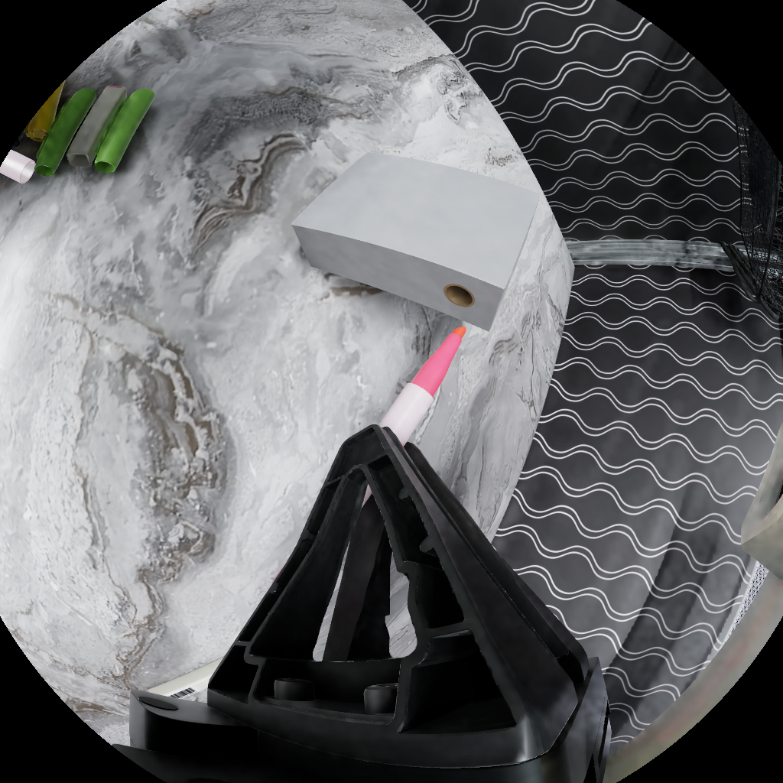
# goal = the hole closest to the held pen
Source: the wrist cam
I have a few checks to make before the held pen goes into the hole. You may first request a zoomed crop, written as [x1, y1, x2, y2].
[370, 260, 550, 440]
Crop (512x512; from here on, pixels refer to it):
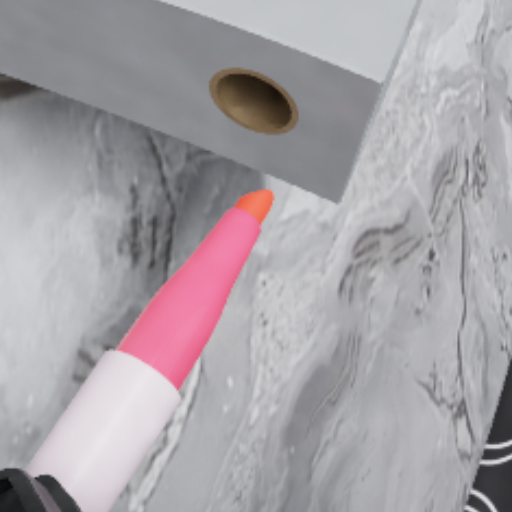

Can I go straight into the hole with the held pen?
No. Tilt the held pen's tail end 6 degrees right, pivoting on its leading end. Shift the held pen 0.0058 m left and 0.0029 m farther from the camera. Then guide it straight in.
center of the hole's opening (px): [253, 102]
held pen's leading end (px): [262, 190]
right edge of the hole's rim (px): [290, 120]
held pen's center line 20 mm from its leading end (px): [177, 323]
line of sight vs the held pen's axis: 60 degrees
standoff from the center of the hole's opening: 0.0131 m
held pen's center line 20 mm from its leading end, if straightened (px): [193, 331]
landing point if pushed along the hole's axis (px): [300, 111]
